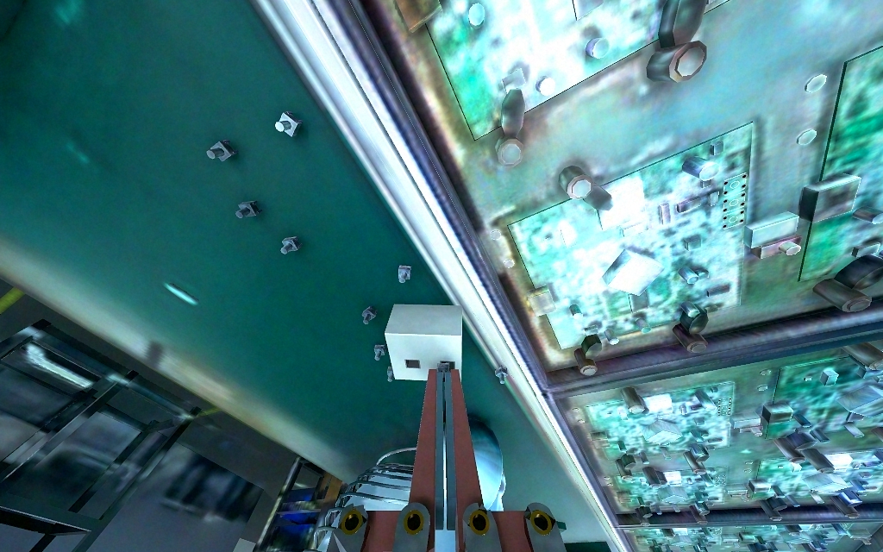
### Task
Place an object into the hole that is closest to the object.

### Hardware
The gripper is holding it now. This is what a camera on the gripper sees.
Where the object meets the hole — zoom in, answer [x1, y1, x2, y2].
[390, 310, 490, 410]
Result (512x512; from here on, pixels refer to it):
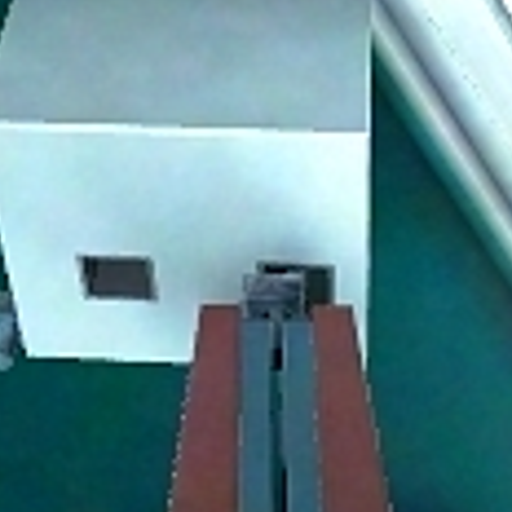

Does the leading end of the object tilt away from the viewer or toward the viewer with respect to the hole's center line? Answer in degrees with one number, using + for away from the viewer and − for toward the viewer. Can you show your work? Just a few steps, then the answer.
If it were straight, the object would be seen about 54° from end-on
It's seen about 43° from end-on
Its back end leans 54 - 43 = 11° toward the viewer, so its leading end points away from the viewer
=> 11

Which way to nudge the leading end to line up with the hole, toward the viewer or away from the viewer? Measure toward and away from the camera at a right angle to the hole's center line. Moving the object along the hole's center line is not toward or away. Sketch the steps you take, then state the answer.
Leading end at [277, 285], hole at [296, 286]
Gap along the axis ≈ 1.9 mm
Pushed straight in, it lands at [279, 270]
Its miss has a component of 13.8 px toward the viewer
Scale that way ≈ 5.63 px/mm
Offset = 13.8 / 5.63 = 2.5 mm
=> Away

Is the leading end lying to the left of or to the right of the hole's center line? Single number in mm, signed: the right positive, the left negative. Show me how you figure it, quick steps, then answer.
Leading end at [277, 285], hole at [296, 286]
Gap along the axis ≈ 1.9 mm
Pushed straight in, it lands at [279, 270]
Its miss has a component of 18.6 px to the left
Scale that way ≈ 8.99 px/mm
Offset = 18.6 / 8.99 = 2.1 mm
=> -2.1

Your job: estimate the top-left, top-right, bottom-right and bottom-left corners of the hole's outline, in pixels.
[262, 265], [329, 267], [330, 306], [264, 303]

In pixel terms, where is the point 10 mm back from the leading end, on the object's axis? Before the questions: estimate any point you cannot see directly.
[276, 354]

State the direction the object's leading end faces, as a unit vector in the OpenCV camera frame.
[0.02, -0.42, 0.91]
